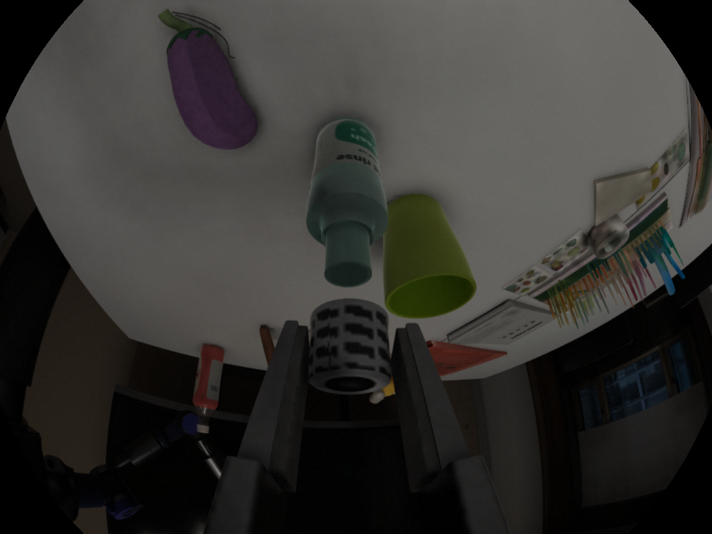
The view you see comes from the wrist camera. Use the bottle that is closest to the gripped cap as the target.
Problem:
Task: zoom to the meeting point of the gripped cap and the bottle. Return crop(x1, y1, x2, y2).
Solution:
crop(230, 200, 480, 450)
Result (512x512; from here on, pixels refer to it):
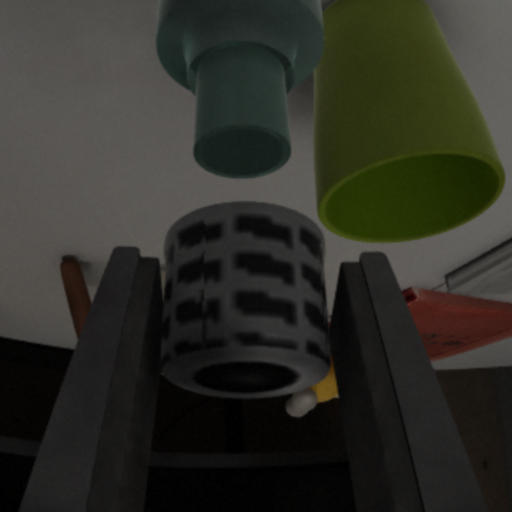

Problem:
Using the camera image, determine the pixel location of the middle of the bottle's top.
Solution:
(242, 153)

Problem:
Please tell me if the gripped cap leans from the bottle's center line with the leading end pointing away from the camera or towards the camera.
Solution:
Away

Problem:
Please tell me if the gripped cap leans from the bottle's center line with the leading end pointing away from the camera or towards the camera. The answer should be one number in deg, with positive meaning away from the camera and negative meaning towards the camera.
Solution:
8

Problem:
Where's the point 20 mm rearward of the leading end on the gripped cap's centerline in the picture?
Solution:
(245, 358)

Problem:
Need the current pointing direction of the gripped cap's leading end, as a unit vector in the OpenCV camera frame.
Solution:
[-0.02, -0.72, 0.69]

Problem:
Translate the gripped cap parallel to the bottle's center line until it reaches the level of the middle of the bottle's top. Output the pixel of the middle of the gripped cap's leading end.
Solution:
(242, 134)

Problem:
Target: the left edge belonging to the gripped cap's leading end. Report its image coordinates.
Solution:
(165, 248)

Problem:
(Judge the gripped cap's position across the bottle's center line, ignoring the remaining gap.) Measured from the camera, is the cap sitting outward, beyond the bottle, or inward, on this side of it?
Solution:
Inward

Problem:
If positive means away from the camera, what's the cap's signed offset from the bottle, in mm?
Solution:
-6.8 mm

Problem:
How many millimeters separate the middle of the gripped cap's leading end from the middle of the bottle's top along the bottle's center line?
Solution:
24.0 mm

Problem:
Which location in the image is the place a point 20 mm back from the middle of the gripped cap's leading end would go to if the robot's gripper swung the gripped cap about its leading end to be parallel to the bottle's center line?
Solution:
(247, 363)

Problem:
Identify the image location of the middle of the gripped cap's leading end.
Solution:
(244, 248)
